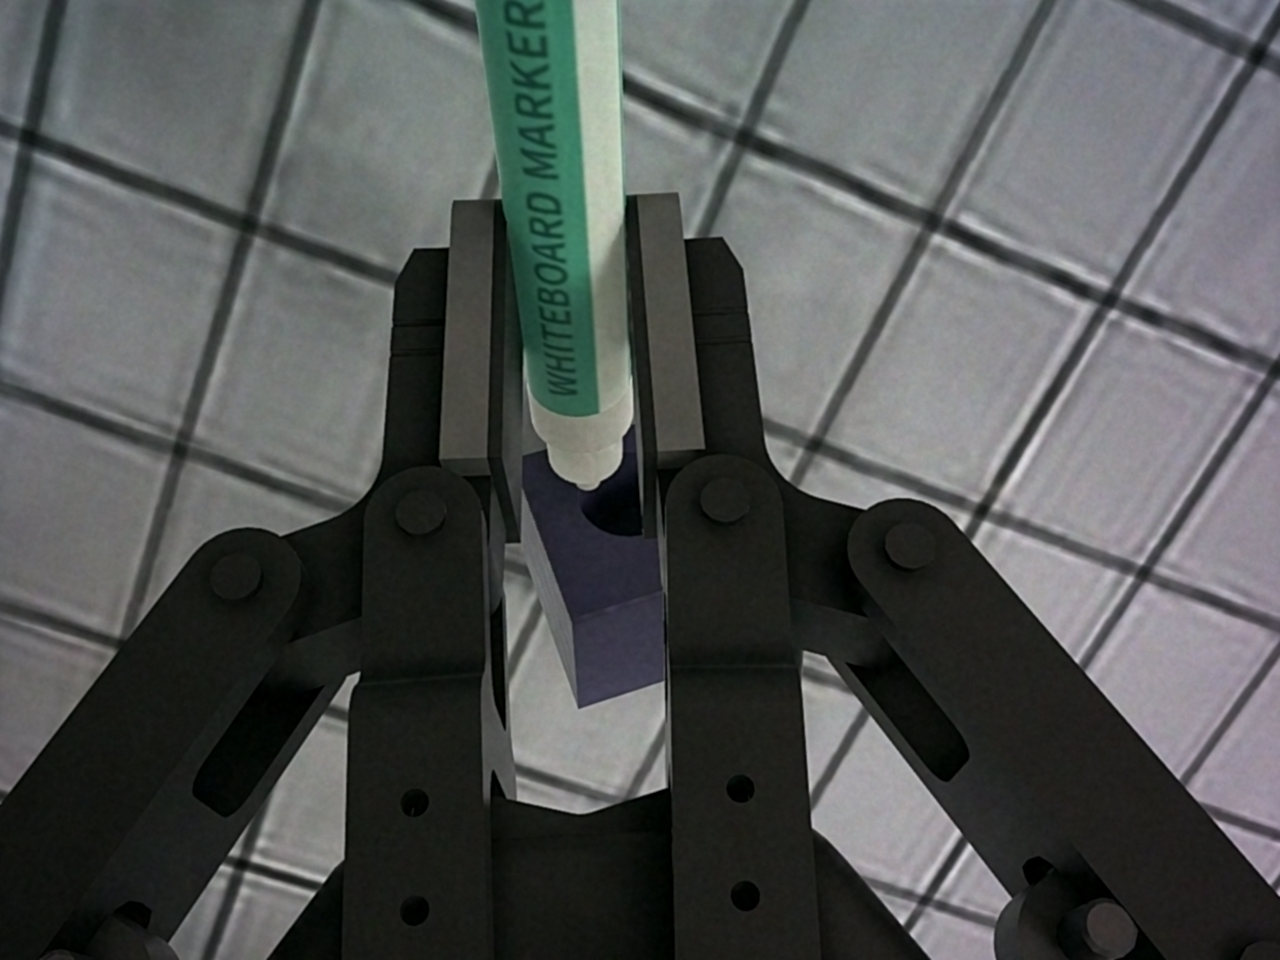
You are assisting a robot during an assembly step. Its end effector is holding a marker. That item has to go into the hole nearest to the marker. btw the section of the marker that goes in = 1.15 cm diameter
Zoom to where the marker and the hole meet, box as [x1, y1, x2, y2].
[470, 320, 760, 610]
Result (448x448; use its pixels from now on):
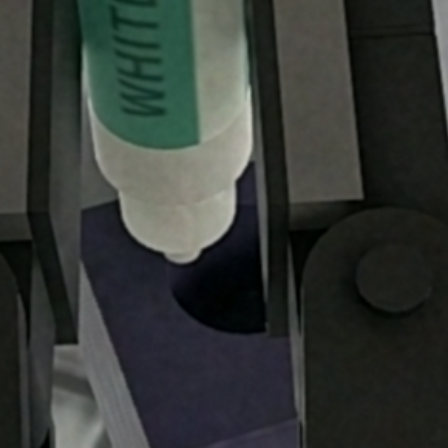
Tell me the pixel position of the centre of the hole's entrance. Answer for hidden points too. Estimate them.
(244, 268)
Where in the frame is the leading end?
(182, 257)
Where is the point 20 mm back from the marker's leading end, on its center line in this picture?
(172, 137)
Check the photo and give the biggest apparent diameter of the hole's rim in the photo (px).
156
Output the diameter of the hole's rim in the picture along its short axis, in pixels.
129
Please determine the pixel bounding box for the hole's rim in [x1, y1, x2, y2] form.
[166, 204, 321, 334]
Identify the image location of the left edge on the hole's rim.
(165, 269)
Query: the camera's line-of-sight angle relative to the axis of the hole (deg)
33.3
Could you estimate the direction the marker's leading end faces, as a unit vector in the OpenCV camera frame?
[0.01, 0.57, 0.82]
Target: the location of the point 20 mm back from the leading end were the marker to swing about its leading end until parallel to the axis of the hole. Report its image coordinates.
(177, 139)
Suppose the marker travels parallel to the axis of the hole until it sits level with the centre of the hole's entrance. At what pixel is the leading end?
(183, 268)
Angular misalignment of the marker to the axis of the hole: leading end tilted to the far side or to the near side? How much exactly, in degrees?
0.7° to the near side
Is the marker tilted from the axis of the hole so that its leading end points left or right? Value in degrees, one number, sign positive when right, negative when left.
1.3
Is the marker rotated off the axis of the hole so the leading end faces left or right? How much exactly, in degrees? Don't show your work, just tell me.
1.3° right
